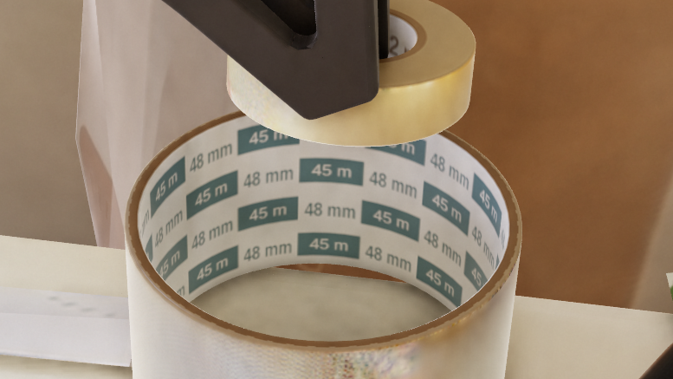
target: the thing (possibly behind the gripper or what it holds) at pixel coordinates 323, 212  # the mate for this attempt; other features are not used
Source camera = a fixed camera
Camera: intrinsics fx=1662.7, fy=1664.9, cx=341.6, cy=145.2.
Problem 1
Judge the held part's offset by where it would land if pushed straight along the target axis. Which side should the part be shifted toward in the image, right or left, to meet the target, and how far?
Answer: Left, 3.9 mm

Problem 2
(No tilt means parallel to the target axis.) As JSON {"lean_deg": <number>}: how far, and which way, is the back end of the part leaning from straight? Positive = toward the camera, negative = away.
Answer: {"lean_deg": -8}
